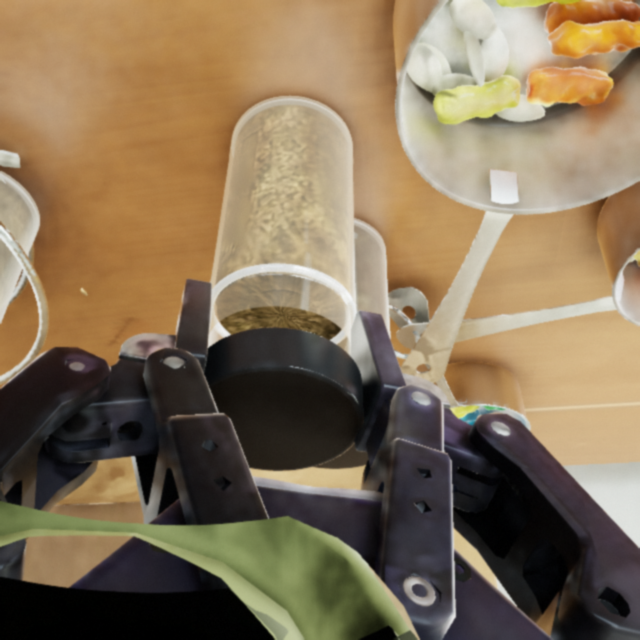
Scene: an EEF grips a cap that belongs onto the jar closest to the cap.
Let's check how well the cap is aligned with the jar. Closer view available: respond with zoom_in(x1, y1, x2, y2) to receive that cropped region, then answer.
zoom_in(90, 180, 400, 490)
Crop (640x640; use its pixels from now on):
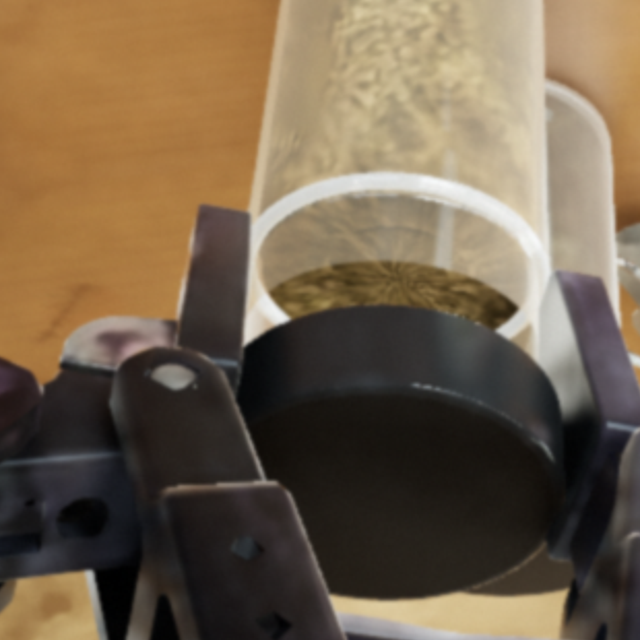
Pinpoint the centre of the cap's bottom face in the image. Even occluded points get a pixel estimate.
(386, 424)
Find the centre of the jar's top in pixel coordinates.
(395, 286)
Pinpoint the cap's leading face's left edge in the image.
(210, 415)
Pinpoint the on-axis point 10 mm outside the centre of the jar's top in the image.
(391, 346)
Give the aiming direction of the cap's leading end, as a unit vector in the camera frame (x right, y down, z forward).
[0.00, -0.71, 0.70]
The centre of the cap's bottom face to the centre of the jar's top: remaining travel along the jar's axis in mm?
23.3 mm
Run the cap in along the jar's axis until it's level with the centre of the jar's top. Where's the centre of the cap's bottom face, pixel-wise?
(396, 278)
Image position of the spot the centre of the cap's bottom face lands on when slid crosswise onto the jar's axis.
(385, 432)
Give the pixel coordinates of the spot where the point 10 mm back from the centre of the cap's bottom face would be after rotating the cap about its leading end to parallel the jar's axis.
(382, 494)
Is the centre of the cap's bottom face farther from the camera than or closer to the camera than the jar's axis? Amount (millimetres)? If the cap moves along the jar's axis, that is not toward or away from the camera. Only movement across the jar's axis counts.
Closer, 2.0 mm
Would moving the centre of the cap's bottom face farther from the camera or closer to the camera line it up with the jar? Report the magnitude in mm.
Farther, 2.0 mm
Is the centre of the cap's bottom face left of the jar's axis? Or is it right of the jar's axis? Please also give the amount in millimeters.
Right, 0.1 mm
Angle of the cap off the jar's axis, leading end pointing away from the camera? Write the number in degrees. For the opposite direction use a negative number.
8
